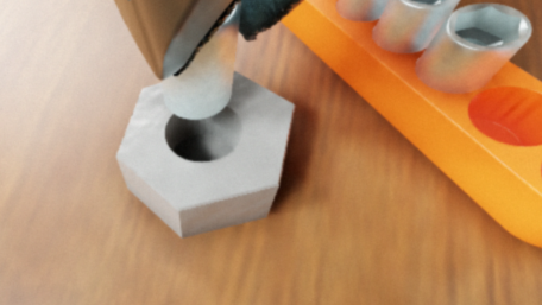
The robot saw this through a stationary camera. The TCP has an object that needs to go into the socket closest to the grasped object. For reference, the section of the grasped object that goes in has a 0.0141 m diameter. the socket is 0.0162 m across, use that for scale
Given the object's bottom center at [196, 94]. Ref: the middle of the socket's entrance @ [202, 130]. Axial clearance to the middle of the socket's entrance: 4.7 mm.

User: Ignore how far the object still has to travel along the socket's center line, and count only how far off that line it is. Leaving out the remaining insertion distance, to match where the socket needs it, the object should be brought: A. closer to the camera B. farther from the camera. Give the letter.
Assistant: A
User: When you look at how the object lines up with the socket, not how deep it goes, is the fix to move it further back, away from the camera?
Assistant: No
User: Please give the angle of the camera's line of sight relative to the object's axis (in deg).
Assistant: 41°
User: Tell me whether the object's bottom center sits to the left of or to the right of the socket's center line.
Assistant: left
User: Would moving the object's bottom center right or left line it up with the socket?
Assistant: right
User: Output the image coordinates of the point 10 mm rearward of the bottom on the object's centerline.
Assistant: [197, 58]
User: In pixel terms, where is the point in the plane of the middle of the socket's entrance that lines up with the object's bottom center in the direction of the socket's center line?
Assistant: [196, 109]
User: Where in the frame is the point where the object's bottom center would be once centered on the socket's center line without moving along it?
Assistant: [202, 116]
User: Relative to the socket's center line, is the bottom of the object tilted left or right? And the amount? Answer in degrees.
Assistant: left, 1°
